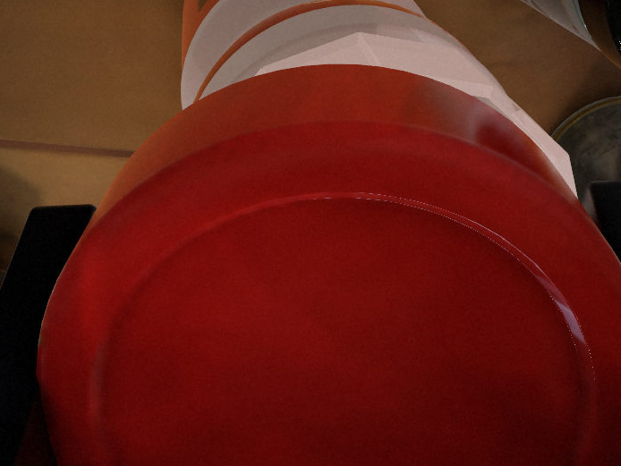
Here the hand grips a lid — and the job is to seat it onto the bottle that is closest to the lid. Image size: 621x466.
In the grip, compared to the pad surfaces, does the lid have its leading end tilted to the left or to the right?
left
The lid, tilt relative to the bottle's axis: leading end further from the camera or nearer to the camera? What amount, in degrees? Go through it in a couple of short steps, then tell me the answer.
If it were straight, the lid would be seen about 34° from end-on
It's seen about 31° from end-on
Its rear end leans 34 - 31 = 3° nearer to the camera, so its leading end points further from the camera
Answer: 3 deg further
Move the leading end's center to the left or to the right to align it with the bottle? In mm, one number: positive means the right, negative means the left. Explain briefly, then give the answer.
Leading end at (333, 308), bottle at (386, 265)
Gap along the axis ≈ 8.6 mm
Pushed straight on, it lands at (323, 268)
Its miss has a component of 60.6 px to the left
Scale that way ≈ 8.47 px/mm
Offset = 60.6 / 8.47 = 7.2 mm
Answer: 7.2
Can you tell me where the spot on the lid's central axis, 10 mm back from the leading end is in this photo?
(334, 360)
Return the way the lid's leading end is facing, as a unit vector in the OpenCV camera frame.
[0.05, -0.41, 0.91]
